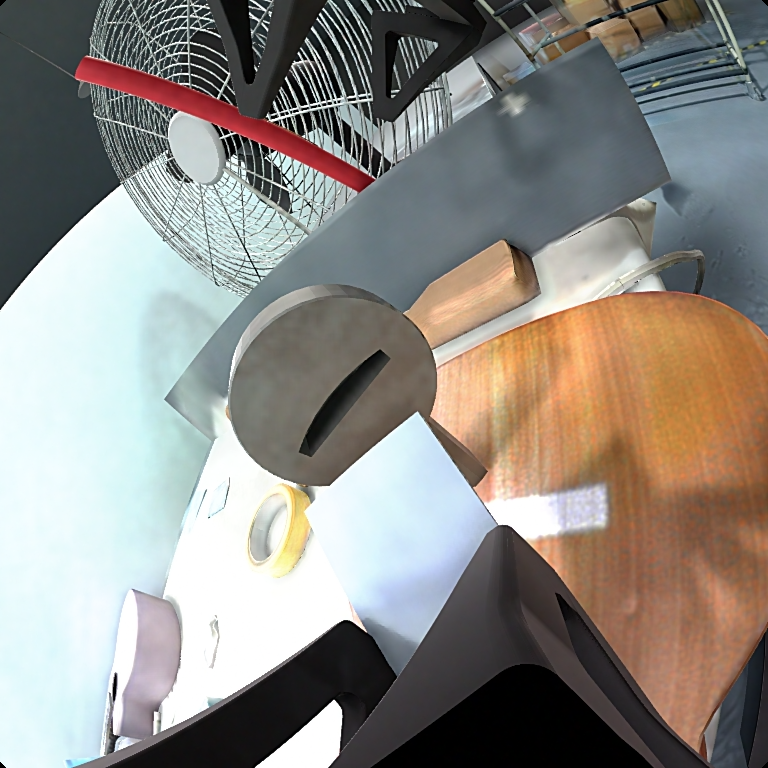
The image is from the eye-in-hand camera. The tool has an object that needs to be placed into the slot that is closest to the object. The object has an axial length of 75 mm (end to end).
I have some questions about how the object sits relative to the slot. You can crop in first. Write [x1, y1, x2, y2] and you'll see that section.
[110, 230, 570, 690]
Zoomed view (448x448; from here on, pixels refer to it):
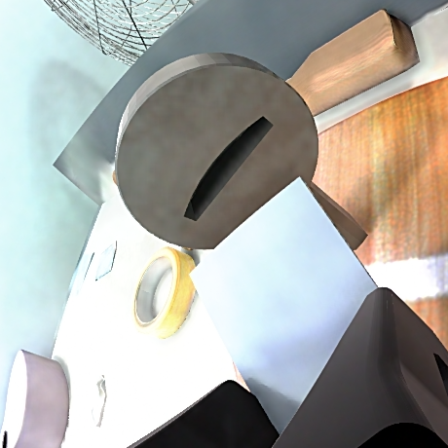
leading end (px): x=239, y=230
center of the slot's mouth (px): x=222, y=169
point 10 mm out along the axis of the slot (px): x=230, y=187
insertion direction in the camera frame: [-0.32, -0.43, 0.85]
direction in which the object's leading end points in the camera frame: [-0.49, -0.71, 0.51]
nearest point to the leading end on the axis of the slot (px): x=256, y=241
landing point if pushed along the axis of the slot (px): x=209, y=159
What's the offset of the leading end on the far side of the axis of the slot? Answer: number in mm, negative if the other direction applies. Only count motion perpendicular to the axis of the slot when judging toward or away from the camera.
-4.6
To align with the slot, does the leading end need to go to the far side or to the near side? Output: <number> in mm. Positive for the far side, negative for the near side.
+4.6
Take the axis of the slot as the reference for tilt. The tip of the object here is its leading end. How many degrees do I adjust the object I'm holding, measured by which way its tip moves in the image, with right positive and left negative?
5°
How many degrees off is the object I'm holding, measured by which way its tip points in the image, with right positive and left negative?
-5°
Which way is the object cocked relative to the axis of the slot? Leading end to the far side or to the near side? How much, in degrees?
near side, 27°
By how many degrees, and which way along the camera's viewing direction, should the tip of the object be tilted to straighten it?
27° away from the camera
